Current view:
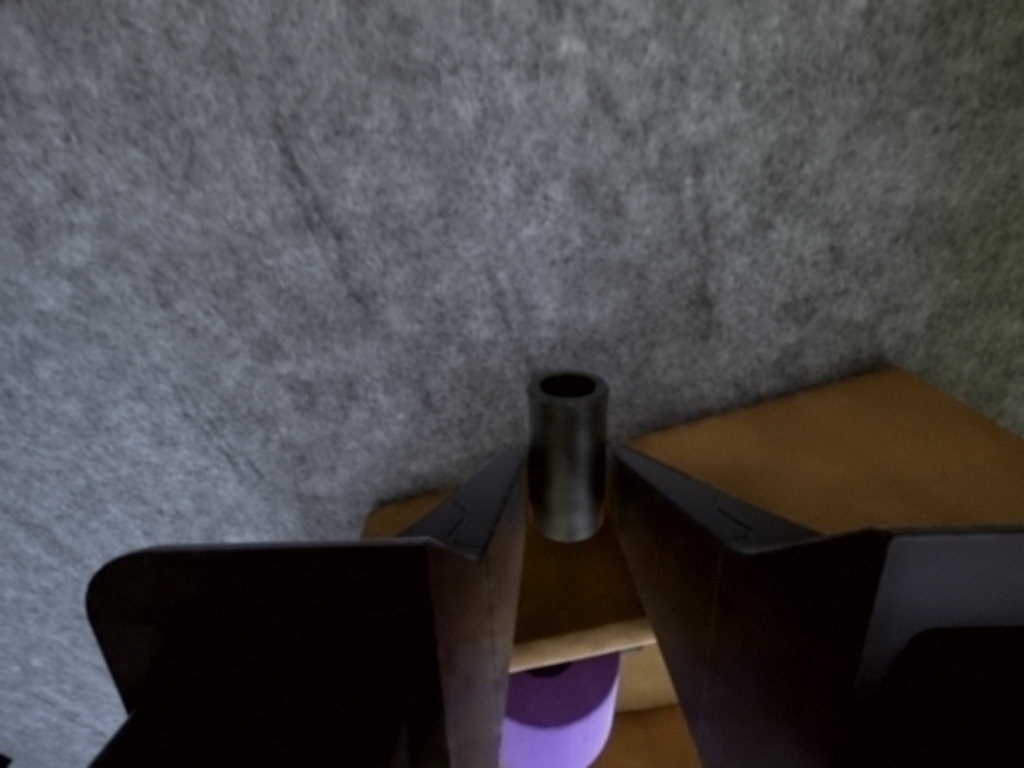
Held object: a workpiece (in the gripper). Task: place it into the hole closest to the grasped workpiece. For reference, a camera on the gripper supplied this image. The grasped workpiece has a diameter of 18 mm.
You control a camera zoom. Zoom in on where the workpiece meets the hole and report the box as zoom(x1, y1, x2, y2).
zoom(310, 238, 840, 768)
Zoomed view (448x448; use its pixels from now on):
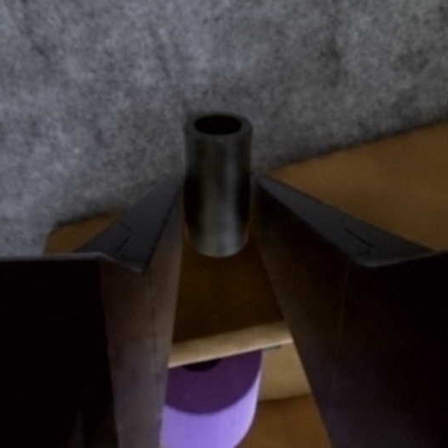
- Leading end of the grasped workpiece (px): (216, 235)
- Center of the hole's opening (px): (196, 340)
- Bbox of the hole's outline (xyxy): [167, 312, 226, 371]
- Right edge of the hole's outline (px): (226, 342)
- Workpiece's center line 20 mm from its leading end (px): (217, 177)
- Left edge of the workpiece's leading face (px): (185, 234)
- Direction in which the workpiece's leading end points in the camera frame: [0.04, 0.91, 0.41]
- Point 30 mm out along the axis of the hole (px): (196, 287)
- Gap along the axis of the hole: 5.63 cm
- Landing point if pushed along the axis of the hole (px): (211, 346)
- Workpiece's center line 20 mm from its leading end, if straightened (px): (218, 181)

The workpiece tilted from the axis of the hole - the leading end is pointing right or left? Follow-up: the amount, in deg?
1 degree right

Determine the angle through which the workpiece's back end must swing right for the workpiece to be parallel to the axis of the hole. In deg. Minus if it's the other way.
+1

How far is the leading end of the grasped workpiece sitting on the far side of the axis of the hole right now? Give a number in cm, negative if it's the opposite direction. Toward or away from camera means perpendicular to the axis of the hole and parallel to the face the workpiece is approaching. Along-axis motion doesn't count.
-0.20

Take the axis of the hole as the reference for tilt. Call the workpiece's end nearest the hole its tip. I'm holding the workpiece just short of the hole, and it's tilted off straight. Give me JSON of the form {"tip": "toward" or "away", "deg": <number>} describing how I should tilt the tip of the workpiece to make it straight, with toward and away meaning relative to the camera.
{"tip": "away", "deg": 5}

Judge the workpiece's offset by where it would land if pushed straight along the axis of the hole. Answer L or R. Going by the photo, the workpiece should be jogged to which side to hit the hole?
L

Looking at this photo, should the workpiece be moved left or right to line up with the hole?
It should be moved left.

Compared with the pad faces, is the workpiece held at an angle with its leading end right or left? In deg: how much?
0 degrees
